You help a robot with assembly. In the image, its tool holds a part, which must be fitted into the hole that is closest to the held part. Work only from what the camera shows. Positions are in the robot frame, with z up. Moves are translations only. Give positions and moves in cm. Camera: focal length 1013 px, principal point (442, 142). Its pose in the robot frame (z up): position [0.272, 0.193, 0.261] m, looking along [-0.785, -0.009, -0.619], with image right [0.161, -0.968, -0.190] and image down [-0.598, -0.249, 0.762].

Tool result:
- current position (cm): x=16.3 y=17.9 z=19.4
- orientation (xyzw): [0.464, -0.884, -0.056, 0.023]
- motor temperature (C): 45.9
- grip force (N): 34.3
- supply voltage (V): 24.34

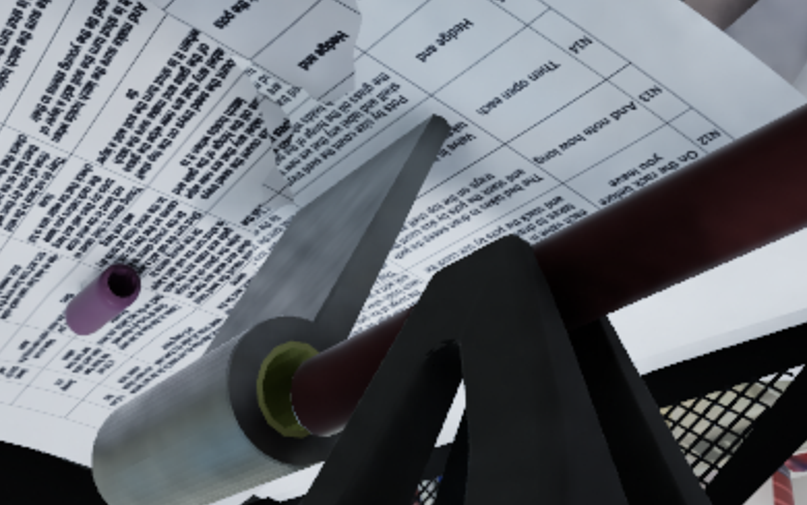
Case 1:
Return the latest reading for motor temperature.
45.9 C

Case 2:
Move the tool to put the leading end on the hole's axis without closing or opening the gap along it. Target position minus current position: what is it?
x=0.1 y=0.1 z=-0.2
